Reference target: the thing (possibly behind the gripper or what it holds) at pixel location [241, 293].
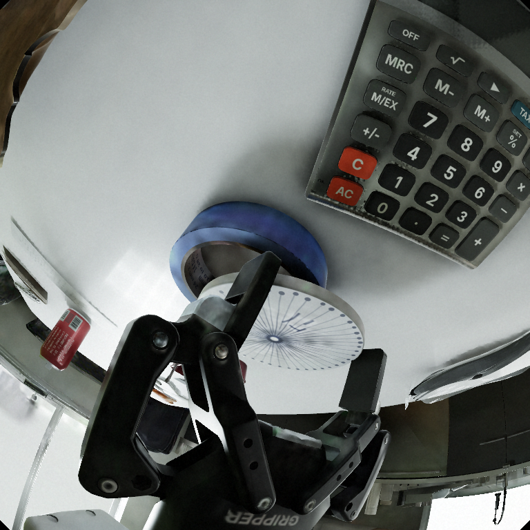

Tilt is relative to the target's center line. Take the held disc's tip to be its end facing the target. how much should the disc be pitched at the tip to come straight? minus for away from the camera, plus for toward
-2°
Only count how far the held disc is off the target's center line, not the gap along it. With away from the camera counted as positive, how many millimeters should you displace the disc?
-10.1 mm
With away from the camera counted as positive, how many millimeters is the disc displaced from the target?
10.1 mm
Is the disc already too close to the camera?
No
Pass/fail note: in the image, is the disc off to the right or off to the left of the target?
Off to the right
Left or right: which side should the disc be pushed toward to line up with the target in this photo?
left
